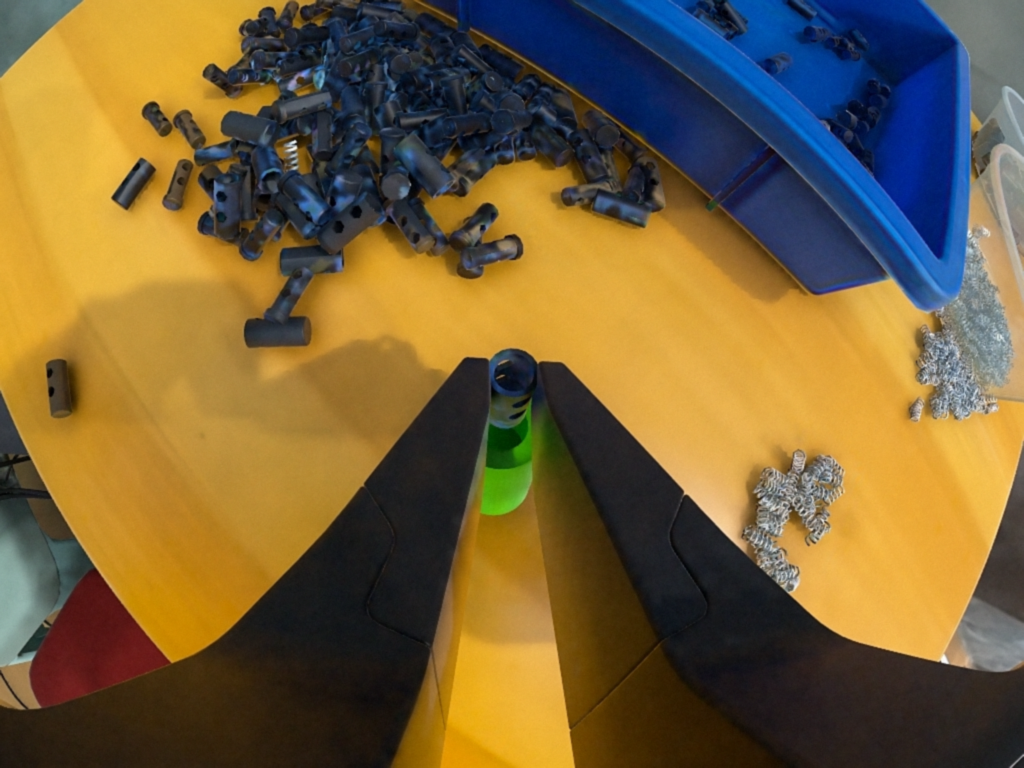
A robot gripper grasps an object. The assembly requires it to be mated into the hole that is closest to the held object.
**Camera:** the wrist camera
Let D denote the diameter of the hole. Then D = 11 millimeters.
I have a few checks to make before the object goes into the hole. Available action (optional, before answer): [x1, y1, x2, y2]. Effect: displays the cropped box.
[430, 310, 600, 480]
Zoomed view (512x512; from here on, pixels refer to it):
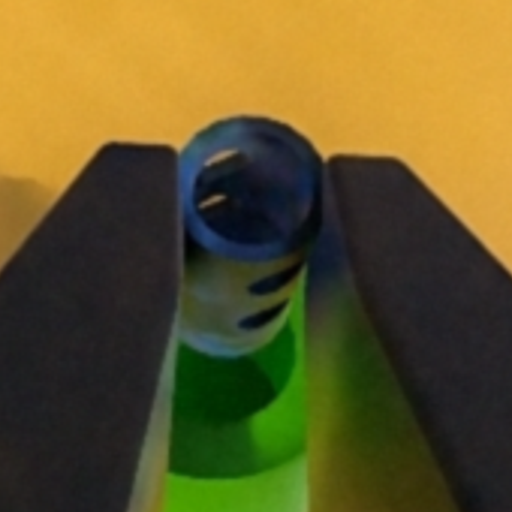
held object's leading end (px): [224, 295]
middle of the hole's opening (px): [213, 346]
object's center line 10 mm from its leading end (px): [238, 240]
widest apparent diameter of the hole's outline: 168 px
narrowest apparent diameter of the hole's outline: 149 px
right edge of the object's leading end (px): [289, 305]
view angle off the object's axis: 19°
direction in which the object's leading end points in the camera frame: [-0.09, 0.36, 0.93]
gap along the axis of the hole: 3.8 mm
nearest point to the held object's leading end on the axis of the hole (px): [216, 320]
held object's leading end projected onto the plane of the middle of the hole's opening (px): [220, 322]
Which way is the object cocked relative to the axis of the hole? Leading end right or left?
left
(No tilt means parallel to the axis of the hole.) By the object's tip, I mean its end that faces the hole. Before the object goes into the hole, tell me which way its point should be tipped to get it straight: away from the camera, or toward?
Toward
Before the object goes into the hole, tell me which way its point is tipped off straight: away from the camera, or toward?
Away
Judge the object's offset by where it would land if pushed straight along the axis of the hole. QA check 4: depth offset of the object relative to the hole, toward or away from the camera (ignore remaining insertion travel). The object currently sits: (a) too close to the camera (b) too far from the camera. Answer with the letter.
b
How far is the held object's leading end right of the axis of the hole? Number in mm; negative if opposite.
0.3
